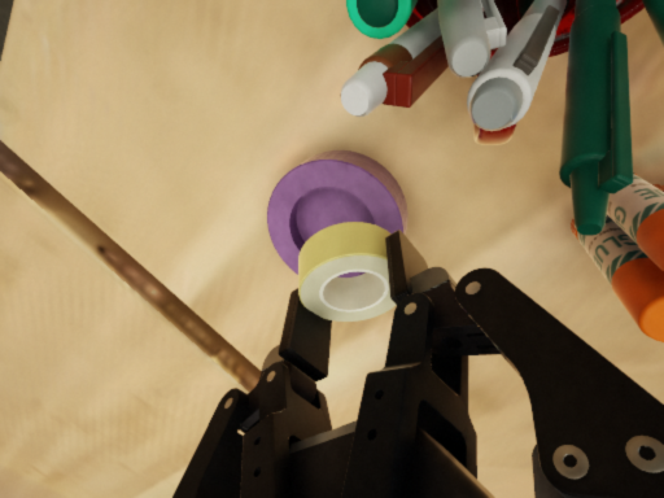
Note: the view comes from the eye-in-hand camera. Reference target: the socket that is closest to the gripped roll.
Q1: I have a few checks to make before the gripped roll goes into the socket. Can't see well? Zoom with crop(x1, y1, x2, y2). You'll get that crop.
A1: crop(210, 80, 510, 380)
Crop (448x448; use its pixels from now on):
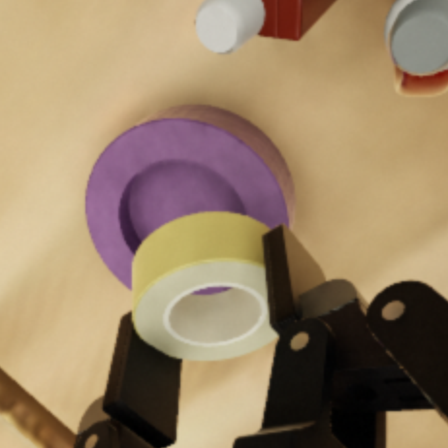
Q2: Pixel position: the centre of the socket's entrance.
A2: x=181, y=224
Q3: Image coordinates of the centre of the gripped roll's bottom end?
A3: x=208, y=267
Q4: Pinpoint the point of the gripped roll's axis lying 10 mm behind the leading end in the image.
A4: x=211, y=293
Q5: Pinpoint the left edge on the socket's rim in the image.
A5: x=118, y=217
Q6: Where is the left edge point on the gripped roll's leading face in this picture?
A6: x=132, y=276
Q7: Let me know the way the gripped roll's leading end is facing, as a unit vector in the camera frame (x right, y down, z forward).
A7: [-0.07, -0.72, 0.69]
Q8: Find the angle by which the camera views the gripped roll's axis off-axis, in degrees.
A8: 48.1
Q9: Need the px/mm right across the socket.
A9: 2.6
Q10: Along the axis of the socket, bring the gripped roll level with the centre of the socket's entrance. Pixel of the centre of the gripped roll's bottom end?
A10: x=236, y=213
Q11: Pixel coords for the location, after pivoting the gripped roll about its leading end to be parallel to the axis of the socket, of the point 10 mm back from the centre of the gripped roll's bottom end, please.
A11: x=199, y=283
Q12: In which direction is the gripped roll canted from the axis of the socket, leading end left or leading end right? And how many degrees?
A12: 19.7° left
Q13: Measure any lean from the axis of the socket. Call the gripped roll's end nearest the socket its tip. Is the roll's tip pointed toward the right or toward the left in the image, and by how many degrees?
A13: Toward the left, 19.7°
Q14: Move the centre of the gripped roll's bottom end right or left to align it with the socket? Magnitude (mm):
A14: 20.5 mm left
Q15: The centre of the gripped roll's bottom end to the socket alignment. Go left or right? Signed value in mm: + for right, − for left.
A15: -20.5
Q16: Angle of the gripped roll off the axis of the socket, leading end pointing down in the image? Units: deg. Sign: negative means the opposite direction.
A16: -18.8
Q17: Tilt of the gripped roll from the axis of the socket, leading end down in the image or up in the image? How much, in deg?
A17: 18.8° up
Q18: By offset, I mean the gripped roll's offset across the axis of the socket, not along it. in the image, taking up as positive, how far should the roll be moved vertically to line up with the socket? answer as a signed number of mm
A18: -6.9 mm
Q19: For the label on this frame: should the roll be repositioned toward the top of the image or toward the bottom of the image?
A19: Bottom
